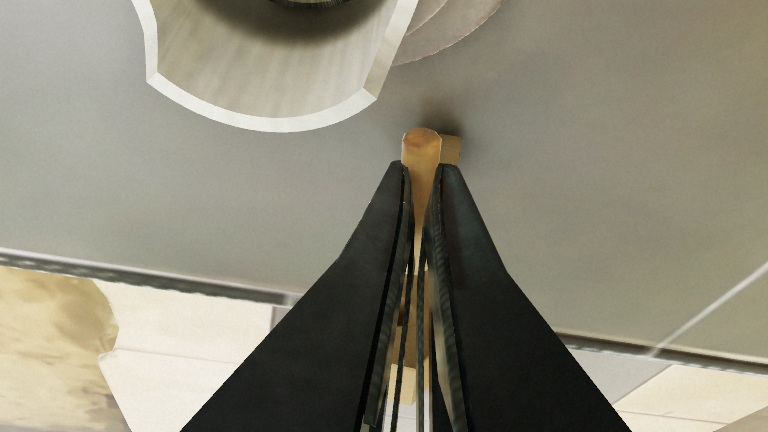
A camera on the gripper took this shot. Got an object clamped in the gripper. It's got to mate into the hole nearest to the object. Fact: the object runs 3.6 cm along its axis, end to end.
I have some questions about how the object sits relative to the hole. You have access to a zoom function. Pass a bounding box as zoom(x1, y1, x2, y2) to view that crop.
zoom(270, 150, 500, 380)
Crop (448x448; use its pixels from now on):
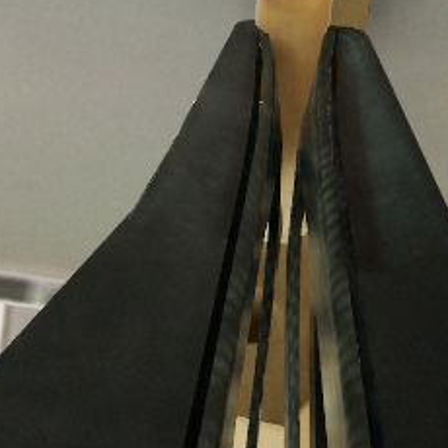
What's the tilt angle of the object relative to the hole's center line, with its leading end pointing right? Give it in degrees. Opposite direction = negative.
1
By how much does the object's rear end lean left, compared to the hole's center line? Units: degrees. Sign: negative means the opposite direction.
1
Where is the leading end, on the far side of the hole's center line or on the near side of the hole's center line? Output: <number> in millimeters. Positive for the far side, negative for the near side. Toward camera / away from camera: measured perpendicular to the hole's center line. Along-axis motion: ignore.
3
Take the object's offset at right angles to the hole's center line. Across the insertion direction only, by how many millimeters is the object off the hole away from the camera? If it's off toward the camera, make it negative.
+3 mm
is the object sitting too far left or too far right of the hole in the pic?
too far right
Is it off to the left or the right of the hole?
right
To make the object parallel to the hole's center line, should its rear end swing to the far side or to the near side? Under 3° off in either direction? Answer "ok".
near side
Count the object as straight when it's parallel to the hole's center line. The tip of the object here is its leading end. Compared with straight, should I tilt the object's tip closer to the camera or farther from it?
Farther from the camera.
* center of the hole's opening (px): (242, 312)
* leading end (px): (278, 224)
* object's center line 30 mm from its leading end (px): (292, 25)
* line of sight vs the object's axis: 41°
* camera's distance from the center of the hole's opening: 13.3 cm
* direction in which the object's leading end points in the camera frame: [-0.01, 0.72, 0.69]
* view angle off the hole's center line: 31°
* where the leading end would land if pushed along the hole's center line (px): (271, 297)
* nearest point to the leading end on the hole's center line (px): (246, 240)
